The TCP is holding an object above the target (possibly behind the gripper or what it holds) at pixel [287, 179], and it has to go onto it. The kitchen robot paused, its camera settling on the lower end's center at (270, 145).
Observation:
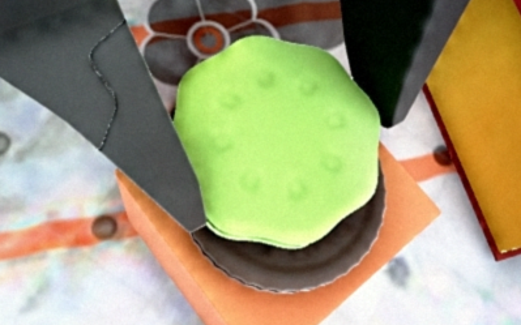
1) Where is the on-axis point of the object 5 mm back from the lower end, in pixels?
(275, 137)
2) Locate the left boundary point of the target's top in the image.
(181, 174)
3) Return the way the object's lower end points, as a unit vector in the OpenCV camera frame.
[-0.16, 0.32, 0.94]
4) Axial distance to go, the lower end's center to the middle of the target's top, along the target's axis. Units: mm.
2.3 mm
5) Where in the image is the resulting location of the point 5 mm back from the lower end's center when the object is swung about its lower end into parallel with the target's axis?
(275, 137)
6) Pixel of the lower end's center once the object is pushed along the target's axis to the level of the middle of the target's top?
(268, 148)
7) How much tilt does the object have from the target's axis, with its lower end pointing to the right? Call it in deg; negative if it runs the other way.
-1
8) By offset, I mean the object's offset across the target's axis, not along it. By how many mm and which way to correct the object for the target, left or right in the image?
4.1 mm right
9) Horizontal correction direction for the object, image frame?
right
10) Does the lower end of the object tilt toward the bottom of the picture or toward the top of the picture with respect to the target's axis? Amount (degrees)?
up, 1°
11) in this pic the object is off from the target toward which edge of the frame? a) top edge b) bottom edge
a
